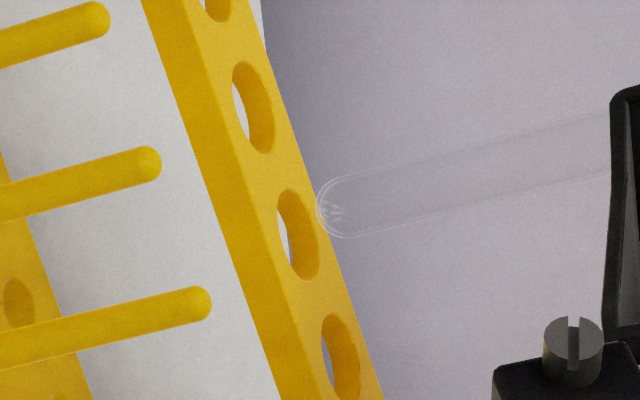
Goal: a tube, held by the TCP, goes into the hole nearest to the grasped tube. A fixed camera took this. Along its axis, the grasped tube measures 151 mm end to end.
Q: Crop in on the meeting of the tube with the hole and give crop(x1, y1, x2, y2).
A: crop(240, 0, 570, 330)
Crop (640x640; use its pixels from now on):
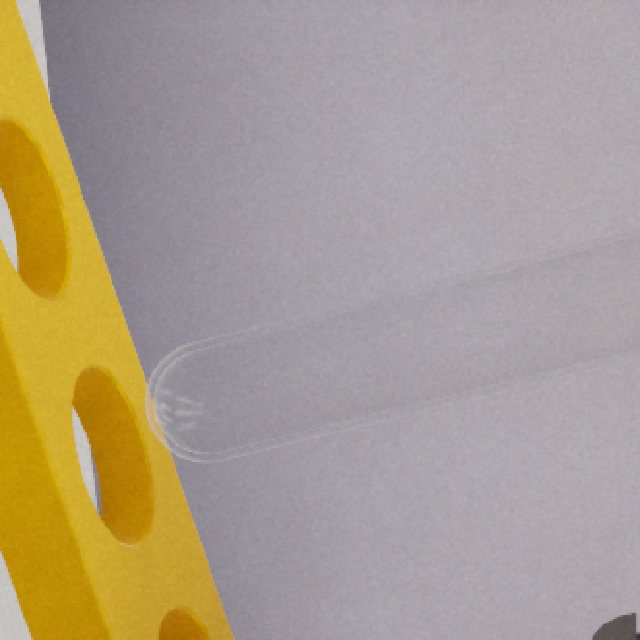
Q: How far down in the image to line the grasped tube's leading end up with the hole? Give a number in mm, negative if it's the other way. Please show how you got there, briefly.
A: Leading end at (151, 415), hole at (114, 455)
Gap along the axis ≈ 2.9 mm
Pushed straight in, it lands at (130, 421)
Its miss has a component of 29.2 px up in the image
Scale that way ≈ 8.16 px/mm
Offset = 29.2 / 8.16 = 3.6 mm
Final answer: 3.6
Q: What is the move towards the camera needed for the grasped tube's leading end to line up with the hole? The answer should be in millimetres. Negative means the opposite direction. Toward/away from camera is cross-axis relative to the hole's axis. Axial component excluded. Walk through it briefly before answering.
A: Leading end at (151, 415), hole at (114, 455)
Gap along the axis ≈ 2.9 mm
Pushed straight in, it lands at (130, 421)
Its miss has a component of 24.2 px away from the camera
Scale that way ≈ 2.97 px/mm
Offset = 24.2 / 2.97 = 8.1 mm
Final answer: 8.1
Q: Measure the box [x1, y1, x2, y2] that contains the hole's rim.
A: [73, 367, 152, 544]
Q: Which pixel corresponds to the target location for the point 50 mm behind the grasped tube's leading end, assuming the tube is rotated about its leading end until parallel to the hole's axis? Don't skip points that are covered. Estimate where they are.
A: (534, 316)
